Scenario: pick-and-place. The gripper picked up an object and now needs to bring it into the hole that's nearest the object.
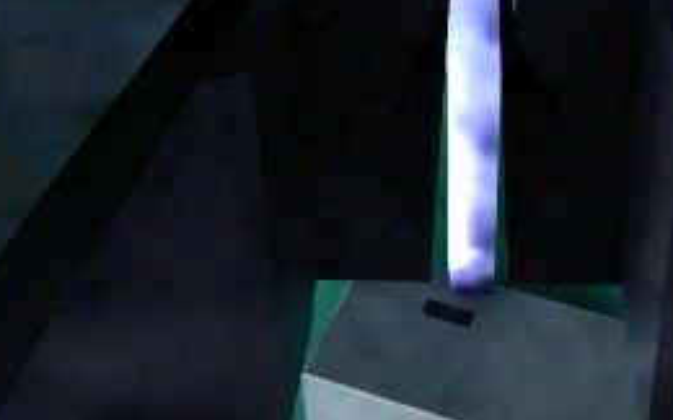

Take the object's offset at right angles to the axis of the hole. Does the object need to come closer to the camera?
Yes.
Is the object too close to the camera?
No.
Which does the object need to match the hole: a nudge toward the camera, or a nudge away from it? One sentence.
It needs a nudge toward the camera.
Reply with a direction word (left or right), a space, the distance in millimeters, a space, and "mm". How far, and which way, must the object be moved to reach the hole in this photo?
left 3 mm
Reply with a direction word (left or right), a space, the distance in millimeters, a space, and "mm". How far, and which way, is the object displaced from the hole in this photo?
right 3 mm
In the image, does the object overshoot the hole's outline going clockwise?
No.
